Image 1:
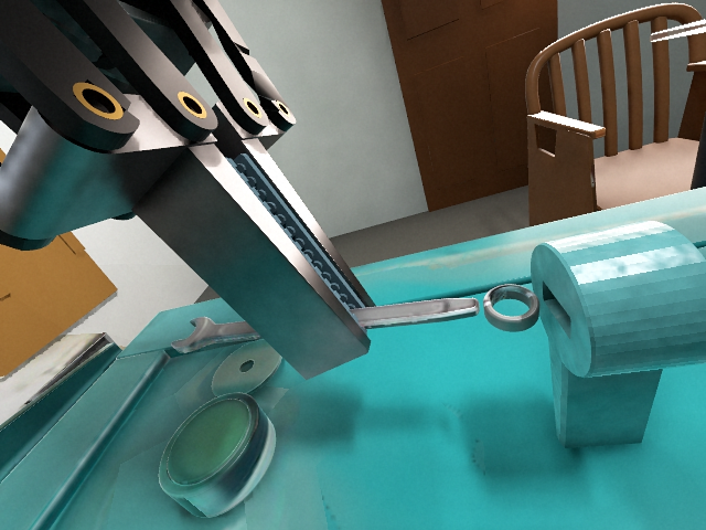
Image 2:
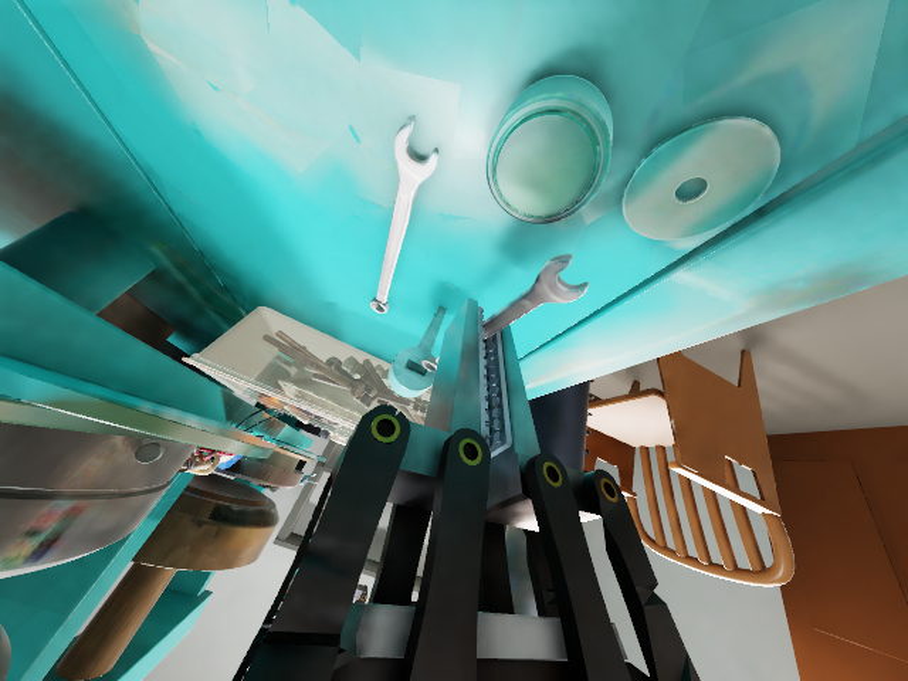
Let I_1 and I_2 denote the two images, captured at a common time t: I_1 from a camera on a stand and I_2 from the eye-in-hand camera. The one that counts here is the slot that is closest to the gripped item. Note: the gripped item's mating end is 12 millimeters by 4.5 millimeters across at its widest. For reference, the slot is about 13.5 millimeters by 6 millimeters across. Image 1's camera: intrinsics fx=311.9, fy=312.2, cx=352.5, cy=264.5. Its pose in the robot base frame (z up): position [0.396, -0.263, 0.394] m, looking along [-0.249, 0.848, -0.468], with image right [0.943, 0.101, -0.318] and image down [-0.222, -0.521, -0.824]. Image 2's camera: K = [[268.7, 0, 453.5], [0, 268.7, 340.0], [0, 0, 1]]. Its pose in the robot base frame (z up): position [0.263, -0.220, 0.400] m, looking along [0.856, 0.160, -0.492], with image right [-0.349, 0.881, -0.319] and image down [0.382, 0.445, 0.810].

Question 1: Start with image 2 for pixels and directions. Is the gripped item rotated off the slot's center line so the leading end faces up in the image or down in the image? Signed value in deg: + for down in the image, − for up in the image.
-3.4

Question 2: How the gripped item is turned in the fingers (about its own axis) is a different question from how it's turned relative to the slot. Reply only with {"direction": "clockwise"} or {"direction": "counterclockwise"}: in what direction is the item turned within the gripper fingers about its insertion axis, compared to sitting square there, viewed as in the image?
{"direction": "clockwise"}

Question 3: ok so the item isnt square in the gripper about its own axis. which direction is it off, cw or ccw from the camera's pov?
cw

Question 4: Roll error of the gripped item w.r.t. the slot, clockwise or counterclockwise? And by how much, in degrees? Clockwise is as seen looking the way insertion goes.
10.7° clockwise

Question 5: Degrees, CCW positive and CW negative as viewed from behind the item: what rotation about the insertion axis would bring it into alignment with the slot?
10.7°

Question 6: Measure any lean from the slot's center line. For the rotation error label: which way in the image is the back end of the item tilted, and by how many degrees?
Right, 4.0°

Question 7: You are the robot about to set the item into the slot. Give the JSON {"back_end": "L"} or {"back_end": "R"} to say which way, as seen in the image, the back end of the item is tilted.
{"back_end": "R"}

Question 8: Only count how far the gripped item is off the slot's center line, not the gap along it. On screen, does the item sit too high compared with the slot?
Yes

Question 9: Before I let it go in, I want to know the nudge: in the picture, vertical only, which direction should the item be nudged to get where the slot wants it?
Down
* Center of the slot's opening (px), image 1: (555, 308)
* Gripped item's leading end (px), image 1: (538, 304)
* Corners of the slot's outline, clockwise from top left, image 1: (542, 279), (571, 318), (570, 340), (543, 299)
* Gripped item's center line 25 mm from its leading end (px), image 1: (432, 315)
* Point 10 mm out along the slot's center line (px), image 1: (506, 316)
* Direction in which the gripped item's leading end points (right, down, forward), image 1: [0.94, -0.15, -0.31]
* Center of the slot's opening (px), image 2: (416, 367)
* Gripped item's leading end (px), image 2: (428, 366)
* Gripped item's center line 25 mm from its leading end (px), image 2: (443, 355)
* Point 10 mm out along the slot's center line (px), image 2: (420, 362)
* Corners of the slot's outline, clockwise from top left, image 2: (408, 358), (428, 368), (424, 376), (404, 367)
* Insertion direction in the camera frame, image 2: [-0.35, 0.38, 0.86]
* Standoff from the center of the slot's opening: 1 mm
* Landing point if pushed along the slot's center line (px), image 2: (427, 367)
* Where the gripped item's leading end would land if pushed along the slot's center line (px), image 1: (544, 303)

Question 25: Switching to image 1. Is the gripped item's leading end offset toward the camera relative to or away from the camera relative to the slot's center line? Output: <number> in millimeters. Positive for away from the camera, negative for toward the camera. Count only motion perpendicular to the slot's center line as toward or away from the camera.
+7

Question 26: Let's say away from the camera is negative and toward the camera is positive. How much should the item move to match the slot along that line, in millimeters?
+7 mm
